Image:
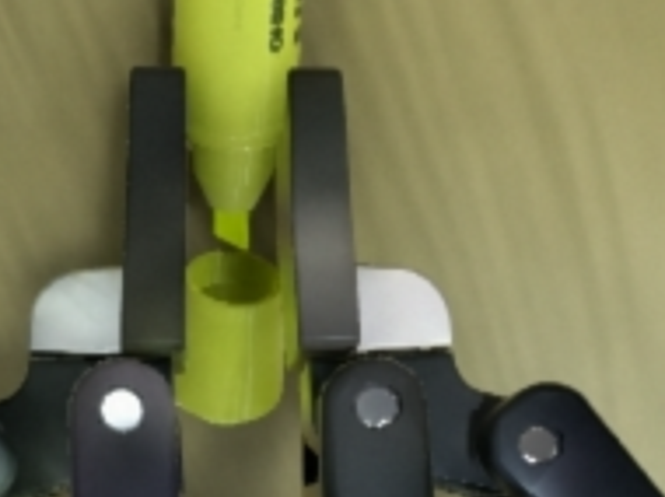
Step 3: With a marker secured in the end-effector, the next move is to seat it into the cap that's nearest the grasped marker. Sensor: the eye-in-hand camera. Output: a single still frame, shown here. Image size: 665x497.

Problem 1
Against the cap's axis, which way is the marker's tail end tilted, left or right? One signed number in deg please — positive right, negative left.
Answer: -4

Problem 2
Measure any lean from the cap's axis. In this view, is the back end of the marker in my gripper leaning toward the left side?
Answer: Yes

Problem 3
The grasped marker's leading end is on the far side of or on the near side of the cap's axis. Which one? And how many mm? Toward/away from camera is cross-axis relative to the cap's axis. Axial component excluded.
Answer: 0 mm
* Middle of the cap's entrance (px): [234, 277]
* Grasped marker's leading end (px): [237, 245]
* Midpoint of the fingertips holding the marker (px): [232, 100]
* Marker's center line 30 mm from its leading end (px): [242, 58]
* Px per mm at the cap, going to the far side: 3.8
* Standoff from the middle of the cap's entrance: 6 mm
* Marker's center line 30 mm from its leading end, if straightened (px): [256, 60]
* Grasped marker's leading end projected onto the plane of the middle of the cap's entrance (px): [234, 277]
